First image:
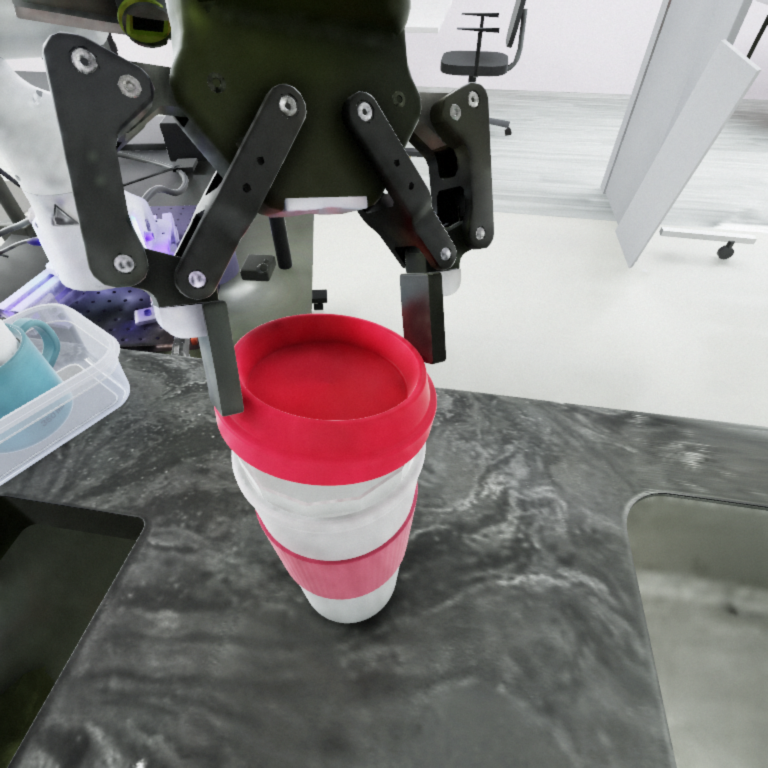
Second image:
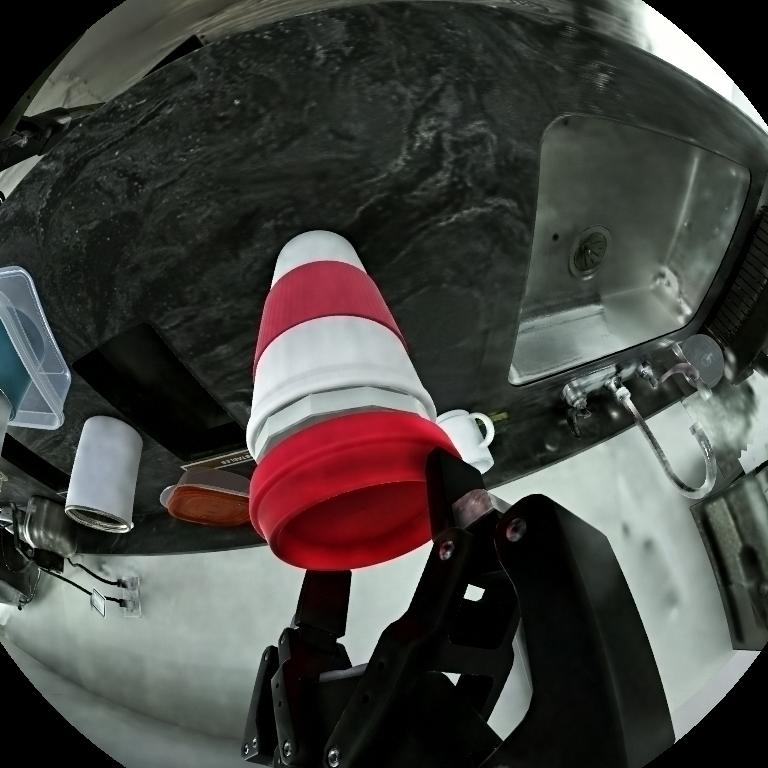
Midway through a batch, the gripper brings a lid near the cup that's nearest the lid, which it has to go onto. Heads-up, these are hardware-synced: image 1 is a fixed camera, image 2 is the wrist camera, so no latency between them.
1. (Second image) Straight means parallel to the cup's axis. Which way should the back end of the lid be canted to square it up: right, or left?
It should be canted left.
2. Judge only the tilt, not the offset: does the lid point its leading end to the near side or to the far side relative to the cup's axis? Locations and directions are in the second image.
Far side
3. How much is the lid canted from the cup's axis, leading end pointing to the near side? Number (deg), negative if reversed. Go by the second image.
-12
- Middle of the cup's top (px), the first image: (327, 424)
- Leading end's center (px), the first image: (327, 404)
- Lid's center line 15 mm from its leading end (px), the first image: (329, 376)
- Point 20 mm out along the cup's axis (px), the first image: (323, 394)
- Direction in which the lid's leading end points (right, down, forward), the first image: [-0.12, 0.80, 0.59]
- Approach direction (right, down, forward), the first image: [0.01, 0.69, 0.72]
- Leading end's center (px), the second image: (356, 488)
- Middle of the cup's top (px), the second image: (347, 459)
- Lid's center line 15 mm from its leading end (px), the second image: (365, 518)
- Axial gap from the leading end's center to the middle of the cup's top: 14.5 mm
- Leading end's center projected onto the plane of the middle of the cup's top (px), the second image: (350, 459)
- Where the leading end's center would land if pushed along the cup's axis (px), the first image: (330, 425)
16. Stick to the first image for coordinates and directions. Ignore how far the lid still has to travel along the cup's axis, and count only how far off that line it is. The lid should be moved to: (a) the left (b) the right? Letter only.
a
